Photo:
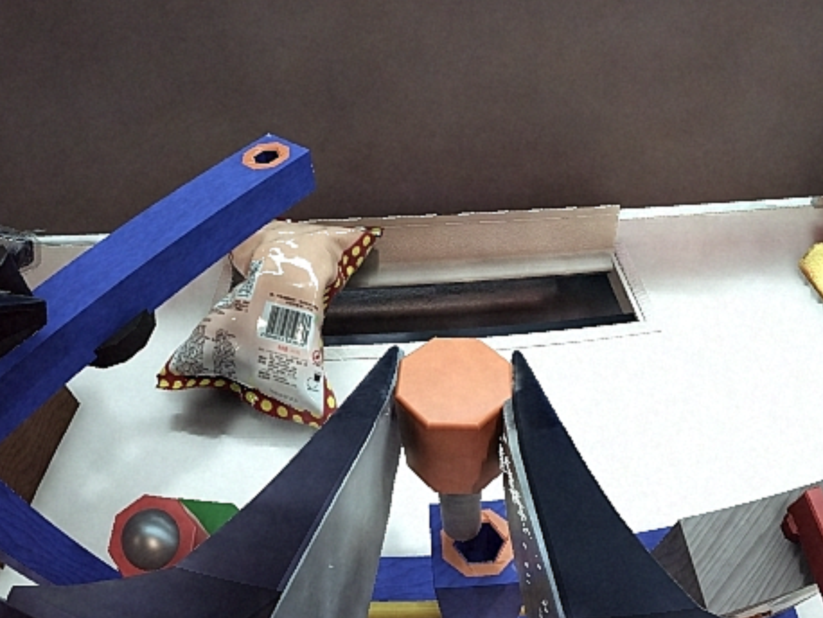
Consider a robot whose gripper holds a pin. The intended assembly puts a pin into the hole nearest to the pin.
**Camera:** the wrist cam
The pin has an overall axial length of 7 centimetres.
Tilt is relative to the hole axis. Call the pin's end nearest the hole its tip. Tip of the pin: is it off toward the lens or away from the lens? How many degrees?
Toward the lens, 2°
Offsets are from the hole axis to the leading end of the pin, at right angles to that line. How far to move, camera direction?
2.0 mm toward the camera.
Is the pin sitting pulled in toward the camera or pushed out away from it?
Pushed out away from the camera, 2.0 mm.
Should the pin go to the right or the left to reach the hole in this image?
The right
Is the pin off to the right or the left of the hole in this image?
The left
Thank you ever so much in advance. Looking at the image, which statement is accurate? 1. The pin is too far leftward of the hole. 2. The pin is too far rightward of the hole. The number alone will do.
1
